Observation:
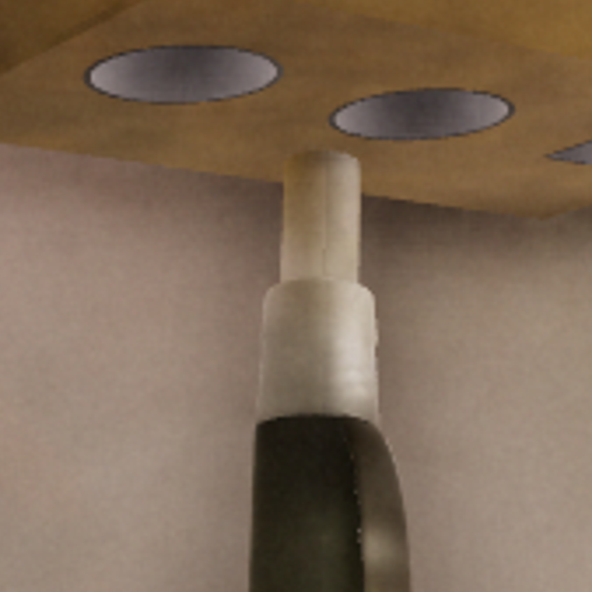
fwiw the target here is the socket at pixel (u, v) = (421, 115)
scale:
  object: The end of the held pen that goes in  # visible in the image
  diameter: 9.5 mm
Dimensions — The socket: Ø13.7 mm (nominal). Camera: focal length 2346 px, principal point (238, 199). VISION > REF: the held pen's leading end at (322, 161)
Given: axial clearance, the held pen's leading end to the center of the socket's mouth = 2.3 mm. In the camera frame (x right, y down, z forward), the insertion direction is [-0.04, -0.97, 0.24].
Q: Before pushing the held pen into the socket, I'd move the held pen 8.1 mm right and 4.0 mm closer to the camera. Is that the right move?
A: No. Tilt the held pen's back end 3 degrees right and 7 degrees farther from the camera, pivoting on its leading end. Then make that move, and slide it straight in.
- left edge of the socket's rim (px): (334, 120)
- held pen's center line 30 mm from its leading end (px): (319, 528)
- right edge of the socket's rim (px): (508, 110)
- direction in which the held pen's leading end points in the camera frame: [0.02, -0.94, 0.35]
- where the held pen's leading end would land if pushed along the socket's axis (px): (320, 134)
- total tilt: 7 degrees
